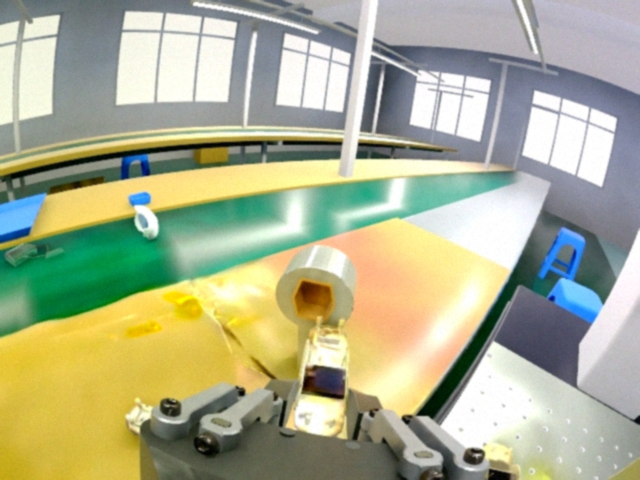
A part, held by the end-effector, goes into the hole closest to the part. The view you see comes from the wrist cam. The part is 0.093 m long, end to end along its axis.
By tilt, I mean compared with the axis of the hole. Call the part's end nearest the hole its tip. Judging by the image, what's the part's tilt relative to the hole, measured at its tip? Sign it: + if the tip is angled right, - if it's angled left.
-6°
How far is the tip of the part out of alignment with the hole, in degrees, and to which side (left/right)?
6 degrees, left
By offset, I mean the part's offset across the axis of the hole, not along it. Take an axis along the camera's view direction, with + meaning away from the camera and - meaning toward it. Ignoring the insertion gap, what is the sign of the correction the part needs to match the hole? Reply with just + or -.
-
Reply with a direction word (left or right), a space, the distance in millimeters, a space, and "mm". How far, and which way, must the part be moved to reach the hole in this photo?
left 16.7 mm
